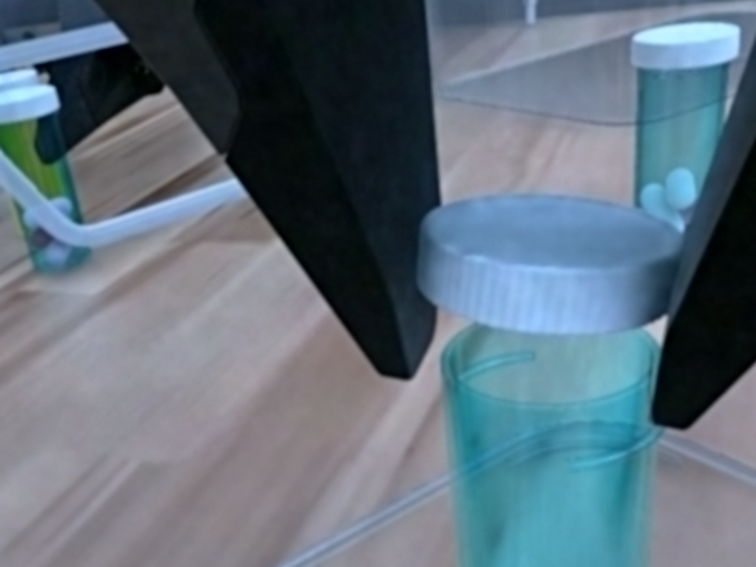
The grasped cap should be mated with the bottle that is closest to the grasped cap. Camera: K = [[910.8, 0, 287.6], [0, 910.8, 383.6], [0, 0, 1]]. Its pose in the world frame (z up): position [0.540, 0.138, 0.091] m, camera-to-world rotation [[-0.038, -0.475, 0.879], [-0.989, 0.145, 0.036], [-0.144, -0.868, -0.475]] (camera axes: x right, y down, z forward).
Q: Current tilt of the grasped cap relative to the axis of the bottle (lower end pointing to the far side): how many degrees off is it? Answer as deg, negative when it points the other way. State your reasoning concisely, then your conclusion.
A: If it were straight, the grasped cap would be seen about 66° from end-on
It's seen about 70° from end-on
Its back end leans 70 - 66 = 4° to the far side, so its lower end points to the near side
So: -4
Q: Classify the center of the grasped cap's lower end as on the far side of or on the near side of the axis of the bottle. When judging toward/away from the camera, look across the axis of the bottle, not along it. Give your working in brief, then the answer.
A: Lower end at (542, 286), bottle at (547, 352)
Gap along the axis ≈ 6.6 mm
Pushed straight on, it lands at (543, 342)
Its miss has a component of 10.7 px to the far side
Scale that way ≈ 4.29 px/mm
Offset = 10.7 / 4.29 = 2.5 mm
So: Far side
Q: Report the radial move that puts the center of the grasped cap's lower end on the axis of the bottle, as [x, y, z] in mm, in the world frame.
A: [-2.5, 0.2, 0.0]
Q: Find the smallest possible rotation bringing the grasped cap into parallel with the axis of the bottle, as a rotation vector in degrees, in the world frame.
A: [-8, -1, 0]
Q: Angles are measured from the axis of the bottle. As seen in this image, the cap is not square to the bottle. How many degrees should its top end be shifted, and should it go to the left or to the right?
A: 7 degrees, to the left
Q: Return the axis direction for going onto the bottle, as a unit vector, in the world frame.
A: [0.00, 0.00, -1.00]
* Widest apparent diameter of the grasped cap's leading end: 259 px
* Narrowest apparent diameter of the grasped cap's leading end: 89 px
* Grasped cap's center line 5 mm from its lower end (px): (547, 241)
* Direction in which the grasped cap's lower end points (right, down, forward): [0.01, 0.89, 0.46]
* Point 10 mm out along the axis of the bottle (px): (547, 265)
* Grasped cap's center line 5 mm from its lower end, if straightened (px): (541, 242)
